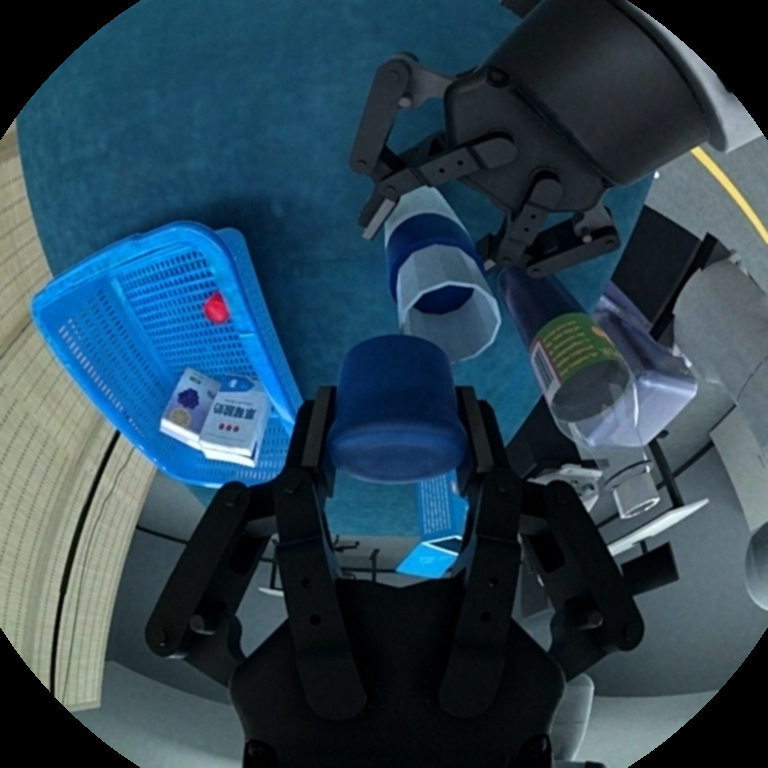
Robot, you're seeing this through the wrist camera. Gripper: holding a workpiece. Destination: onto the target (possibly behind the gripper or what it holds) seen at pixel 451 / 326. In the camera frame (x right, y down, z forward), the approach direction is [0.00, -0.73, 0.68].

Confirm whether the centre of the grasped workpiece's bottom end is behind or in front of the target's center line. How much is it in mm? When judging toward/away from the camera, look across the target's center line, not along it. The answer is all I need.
16.0 mm behind

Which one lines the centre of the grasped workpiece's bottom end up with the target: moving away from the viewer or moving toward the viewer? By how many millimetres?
16.0 mm toward

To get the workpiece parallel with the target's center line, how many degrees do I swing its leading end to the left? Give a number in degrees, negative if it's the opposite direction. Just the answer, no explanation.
1

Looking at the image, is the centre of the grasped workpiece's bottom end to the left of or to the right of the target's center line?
Left

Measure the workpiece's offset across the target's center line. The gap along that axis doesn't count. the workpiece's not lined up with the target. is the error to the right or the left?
to the left

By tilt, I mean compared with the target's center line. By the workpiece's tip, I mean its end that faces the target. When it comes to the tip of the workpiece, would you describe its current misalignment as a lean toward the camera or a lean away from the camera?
Toward

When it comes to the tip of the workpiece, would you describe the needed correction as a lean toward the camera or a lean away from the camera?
Away
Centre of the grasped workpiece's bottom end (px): (395, 374)
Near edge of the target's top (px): (448, 281)
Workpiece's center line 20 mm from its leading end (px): (396, 417)
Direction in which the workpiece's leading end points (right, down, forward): [0.00, -0.80, 0.61]
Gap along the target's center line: 5.8 mm
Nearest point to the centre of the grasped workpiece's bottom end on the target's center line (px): (453, 336)
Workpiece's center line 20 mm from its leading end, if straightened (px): (396, 414)
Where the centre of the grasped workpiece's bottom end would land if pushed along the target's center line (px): (395, 365)
